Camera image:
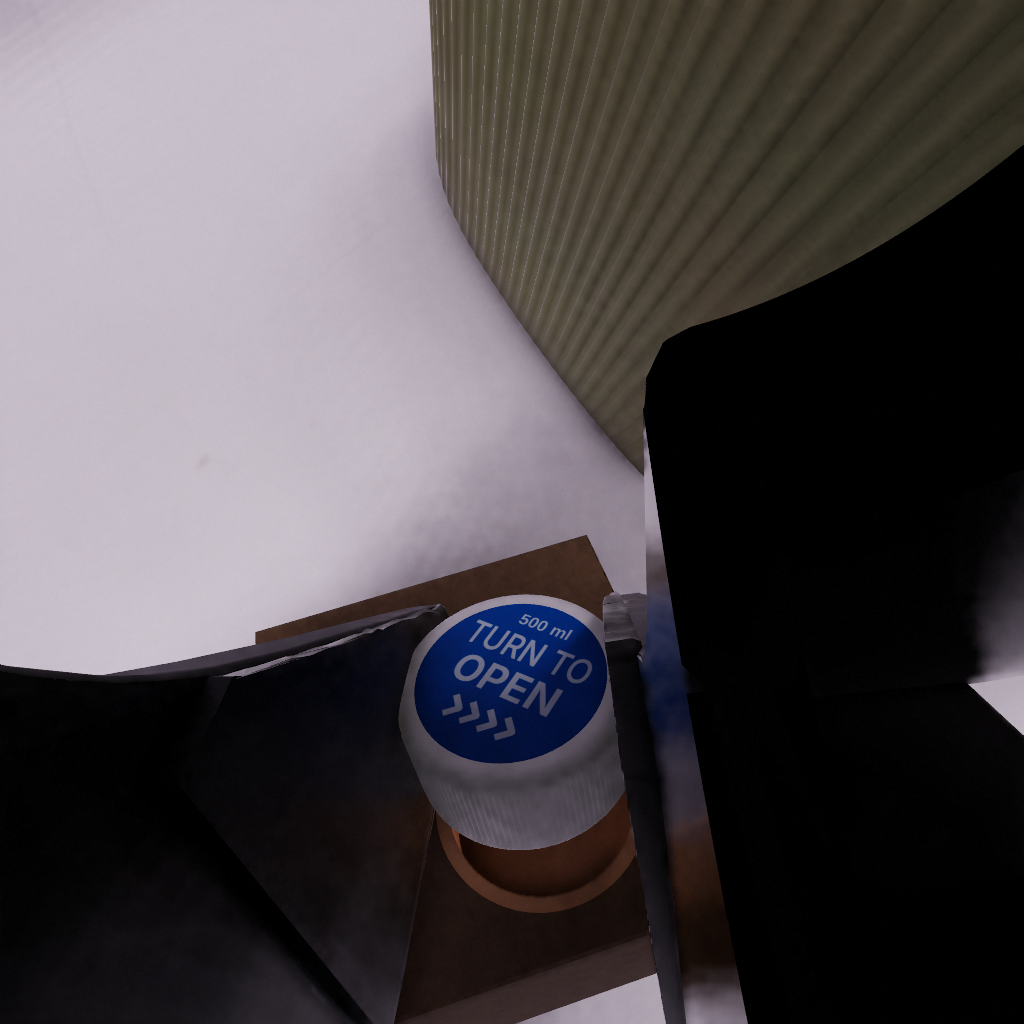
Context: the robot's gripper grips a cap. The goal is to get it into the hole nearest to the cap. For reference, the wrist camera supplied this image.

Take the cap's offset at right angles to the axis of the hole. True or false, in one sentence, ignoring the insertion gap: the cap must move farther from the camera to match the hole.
True, it must move farther from the camera.
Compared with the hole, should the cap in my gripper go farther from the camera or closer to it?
It should go farther from the camera.
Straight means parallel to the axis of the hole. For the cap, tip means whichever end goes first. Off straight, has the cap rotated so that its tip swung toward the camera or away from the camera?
Toward the camera
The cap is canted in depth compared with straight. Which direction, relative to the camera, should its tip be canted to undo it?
Away from the camera
